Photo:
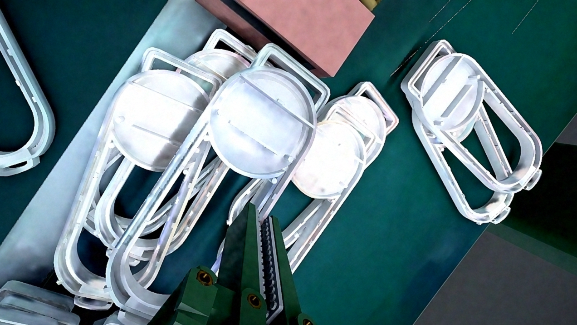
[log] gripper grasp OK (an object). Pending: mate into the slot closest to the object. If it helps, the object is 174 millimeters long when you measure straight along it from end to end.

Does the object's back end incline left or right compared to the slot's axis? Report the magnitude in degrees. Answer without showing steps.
1° right
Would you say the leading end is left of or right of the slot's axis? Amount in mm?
30.6 mm right
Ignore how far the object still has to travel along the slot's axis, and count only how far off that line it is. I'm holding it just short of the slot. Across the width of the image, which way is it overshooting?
To the right.
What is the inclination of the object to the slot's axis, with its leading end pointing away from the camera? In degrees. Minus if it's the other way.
5
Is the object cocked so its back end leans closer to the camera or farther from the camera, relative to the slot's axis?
closer
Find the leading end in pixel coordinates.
[299, 67]
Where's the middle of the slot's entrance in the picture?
[261, 27]
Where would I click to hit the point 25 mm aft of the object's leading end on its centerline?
[276, 102]
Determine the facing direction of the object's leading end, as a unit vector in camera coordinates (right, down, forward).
[0.54, -0.84, 0.03]
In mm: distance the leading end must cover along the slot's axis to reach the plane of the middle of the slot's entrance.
5.2 mm
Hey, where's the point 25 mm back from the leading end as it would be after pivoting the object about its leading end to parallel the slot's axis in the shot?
[276, 102]
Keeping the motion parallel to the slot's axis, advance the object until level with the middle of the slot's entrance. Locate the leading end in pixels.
[304, 59]
